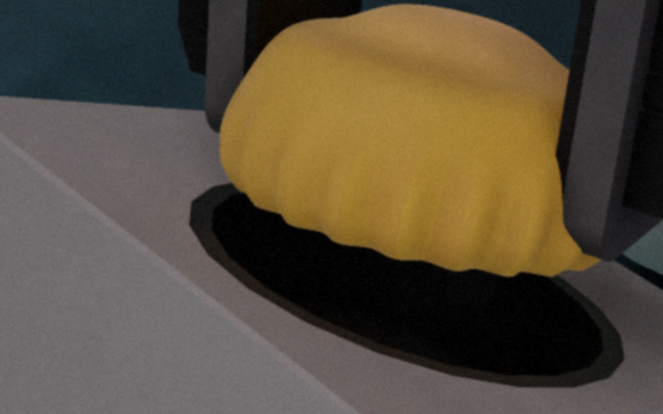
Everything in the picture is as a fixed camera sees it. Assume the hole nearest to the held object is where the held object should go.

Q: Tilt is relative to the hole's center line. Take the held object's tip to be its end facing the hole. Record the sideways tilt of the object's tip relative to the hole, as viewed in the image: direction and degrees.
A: Right, 7°
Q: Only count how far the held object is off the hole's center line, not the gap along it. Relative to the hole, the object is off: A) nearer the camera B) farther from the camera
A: A
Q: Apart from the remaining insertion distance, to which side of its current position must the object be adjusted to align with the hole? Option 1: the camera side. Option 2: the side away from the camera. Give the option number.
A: 2
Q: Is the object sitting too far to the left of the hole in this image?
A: Yes
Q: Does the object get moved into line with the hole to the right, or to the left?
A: right
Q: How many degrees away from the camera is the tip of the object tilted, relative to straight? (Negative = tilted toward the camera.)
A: -3°
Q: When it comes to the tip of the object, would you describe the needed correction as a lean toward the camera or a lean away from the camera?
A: Away
